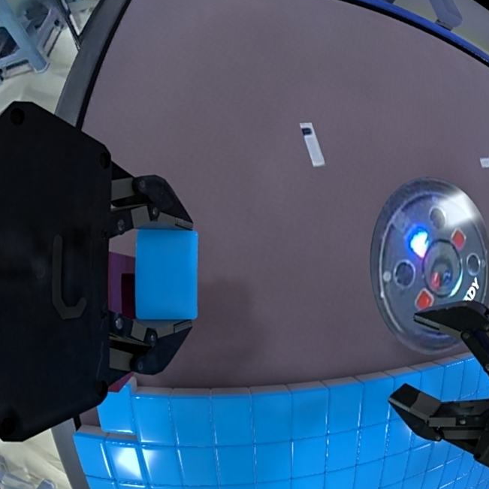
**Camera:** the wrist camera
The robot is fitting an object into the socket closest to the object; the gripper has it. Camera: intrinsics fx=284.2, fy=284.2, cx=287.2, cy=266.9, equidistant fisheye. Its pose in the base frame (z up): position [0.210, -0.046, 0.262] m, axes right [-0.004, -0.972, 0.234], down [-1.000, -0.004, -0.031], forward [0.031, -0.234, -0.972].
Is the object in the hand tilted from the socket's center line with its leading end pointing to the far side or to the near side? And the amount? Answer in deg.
7 deg to the near side
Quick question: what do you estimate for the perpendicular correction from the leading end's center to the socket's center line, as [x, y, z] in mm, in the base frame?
[-26.1, 0.0, -0.8]
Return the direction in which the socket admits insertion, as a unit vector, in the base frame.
[0.00, 1.00, 0.00]
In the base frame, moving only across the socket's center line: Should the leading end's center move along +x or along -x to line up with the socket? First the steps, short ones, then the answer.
Move toward the bottom of the picture ≈ 26.0 mm, along [-1.00, 0.00, 0.07]
Move to the far side ≈ 2.6 mm, along [-0.07, 0.00, -1.00]
x: 26.0 × -1.0 + 2.6 × -0.07 = -26.2 mm
Answer: -x
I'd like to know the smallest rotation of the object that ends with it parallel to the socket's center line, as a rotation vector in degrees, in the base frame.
[-7, 0, 0]
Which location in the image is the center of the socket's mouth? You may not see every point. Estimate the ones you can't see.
(129, 316)
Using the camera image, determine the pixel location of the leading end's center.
(138, 274)
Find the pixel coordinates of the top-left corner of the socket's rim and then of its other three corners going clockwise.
(121, 273), (135, 273), (138, 351), (125, 364)
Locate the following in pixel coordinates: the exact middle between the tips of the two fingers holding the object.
(173, 274)
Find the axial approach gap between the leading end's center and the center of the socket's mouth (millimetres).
7.0
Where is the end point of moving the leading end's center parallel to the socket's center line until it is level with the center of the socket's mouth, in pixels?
(128, 274)
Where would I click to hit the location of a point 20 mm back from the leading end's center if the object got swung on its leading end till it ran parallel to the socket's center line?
(169, 274)
